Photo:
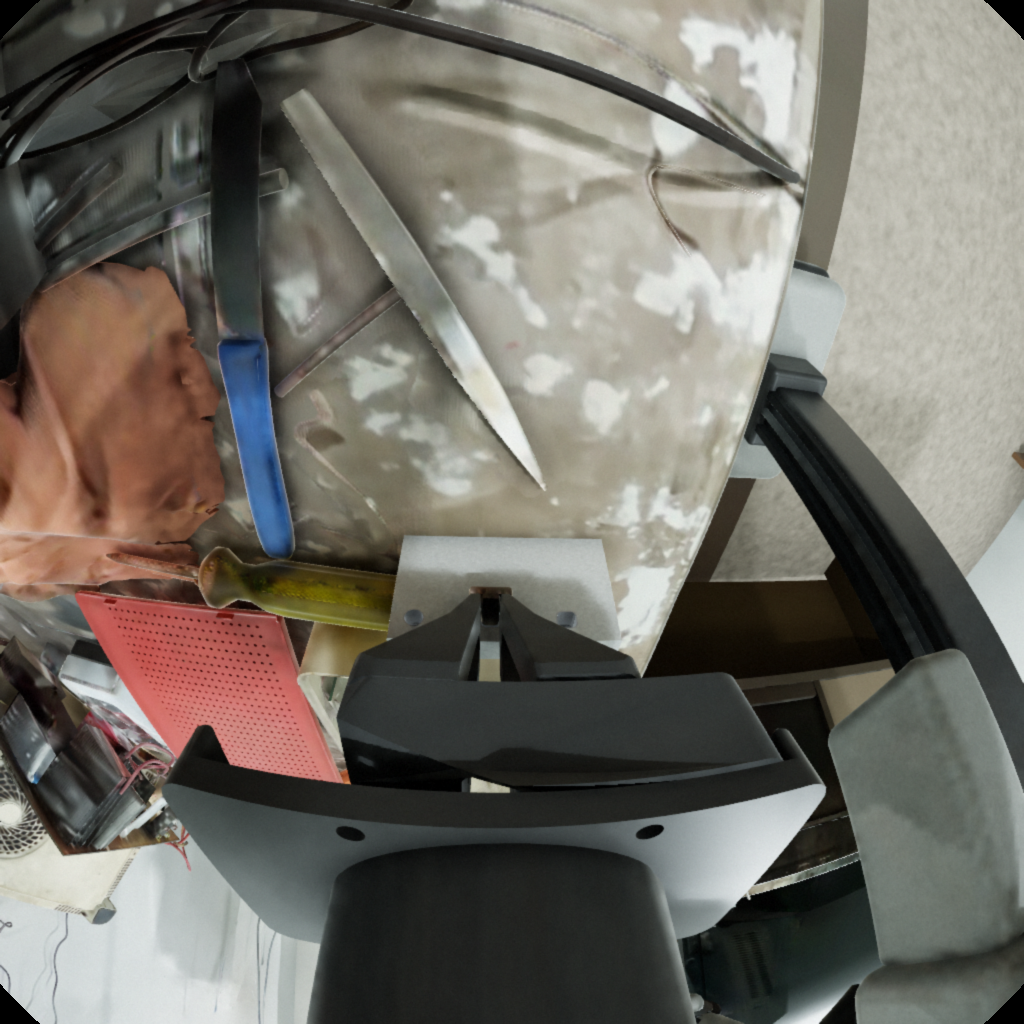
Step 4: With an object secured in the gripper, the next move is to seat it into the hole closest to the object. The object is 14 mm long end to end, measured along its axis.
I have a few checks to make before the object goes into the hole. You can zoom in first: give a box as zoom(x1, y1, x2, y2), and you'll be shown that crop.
zoom(430, 570, 540, 680)
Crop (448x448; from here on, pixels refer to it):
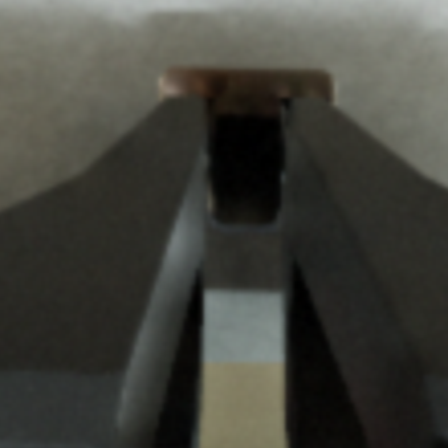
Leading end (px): [244, 206]
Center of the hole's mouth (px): [246, 200]
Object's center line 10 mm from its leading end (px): [247, 123]
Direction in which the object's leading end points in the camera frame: [-0.06, 0.81, 0.58]
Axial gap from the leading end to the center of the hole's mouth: 6.4 mm
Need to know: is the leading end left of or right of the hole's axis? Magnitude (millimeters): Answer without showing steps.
Left, 0.2 mm
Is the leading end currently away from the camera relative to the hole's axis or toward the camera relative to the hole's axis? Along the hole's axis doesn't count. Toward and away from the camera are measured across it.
Toward
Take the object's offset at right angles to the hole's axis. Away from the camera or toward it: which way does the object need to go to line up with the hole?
away
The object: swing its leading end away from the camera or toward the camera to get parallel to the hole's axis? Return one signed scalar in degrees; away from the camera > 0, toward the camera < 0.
7.4
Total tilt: 7.4°
